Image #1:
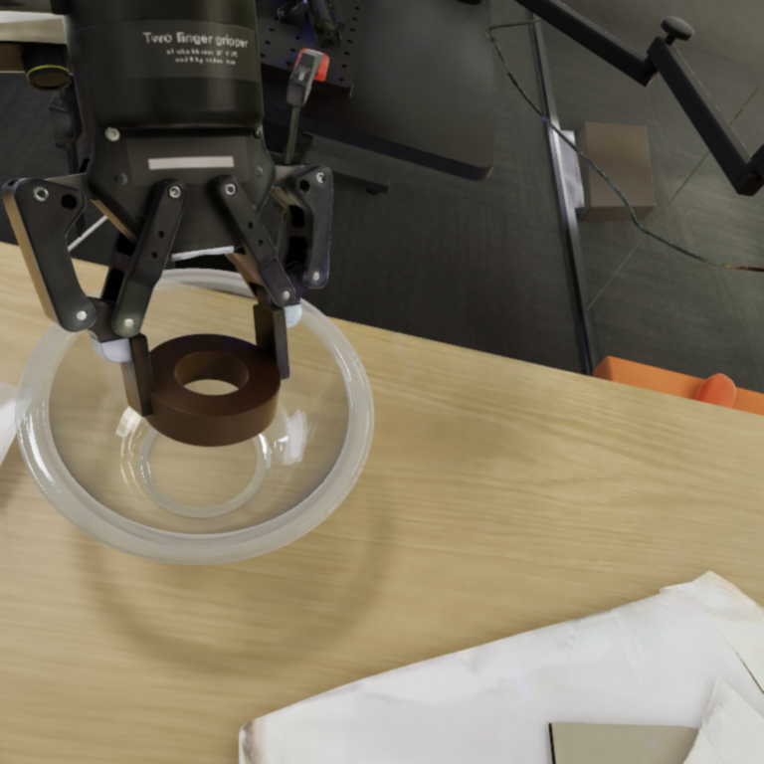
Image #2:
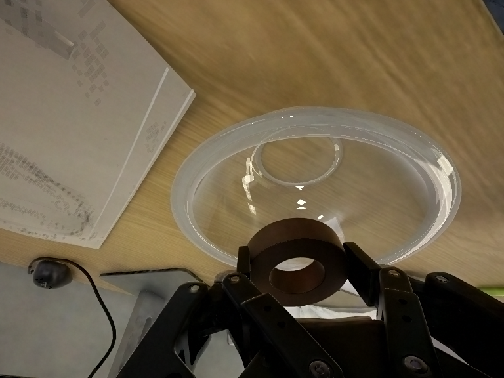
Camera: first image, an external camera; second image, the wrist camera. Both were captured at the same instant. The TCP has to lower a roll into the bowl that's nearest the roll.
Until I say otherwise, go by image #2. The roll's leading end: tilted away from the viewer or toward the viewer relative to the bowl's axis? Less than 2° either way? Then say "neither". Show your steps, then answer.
If it were straight, the roll would be seen about 64° from end-on
It's seen about 49° from end-on
Its rear end leans 64 - 49 = 15° toward the viewer, so its leading end points away from the viewer
Answer: Away
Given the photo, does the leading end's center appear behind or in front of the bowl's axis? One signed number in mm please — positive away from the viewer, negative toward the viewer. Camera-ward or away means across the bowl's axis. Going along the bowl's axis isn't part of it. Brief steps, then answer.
Image #2: leading end at (292, 253), bowl at (301, 230)
Image #1: leading end at (210, 401), bowl at (209, 392)
Let g be the gap along the axis, d the offset away from image #2's camera, and s the offset to the right in image #2
s ≈ -6.7 mm
In image #2 it looks 15.6 mm out along the axis: 0.85 g + 0.52 d + 0.01 s = 15.6
In image #1 it looks -4.6 mm out along the axis: 0.54 g - 0.68 d + 0.49 s = -4.6
Solving: g = 11.6 mm, d = 11.2 mm
Answer: 11.2
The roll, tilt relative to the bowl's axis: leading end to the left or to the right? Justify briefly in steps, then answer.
Leading end at (292, 253)
10 mm back along its center line: (294, 265)
If it were straight, that would be at (292, 267)
The difference has a component of 2.4 px to the right
At about 1.54 px/mm, that's 2.4 / 1.54 = 1.6 mm
Its rear end leans asin(1.6 / 10) = 9° that way, so its leading end points to the left
Answer: Left
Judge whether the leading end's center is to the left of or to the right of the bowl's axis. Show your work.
Leading end at (292, 253), bowl at (301, 230)
Gap along the axis ≈ 11.6 mm
Pushed straight in, it lands at (291, 239)
Its miss has a component of 9.7 px to the left
Scale that way ≈ 1.44 px/mm
Offset = 9.7 / 1.44 = 6.7 mm
Answer: Left
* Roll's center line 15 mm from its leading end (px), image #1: (212, 377)
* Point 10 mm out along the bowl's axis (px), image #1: (210, 381)
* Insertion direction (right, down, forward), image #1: [-0.26, 0.56, 0.79]
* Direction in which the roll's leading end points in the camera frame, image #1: [-0.20, 0.79, 0.59]
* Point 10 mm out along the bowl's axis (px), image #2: (302, 244)
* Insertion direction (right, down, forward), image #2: [0.09, -0.75, 0.65]
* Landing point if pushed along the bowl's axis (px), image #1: (209, 413)
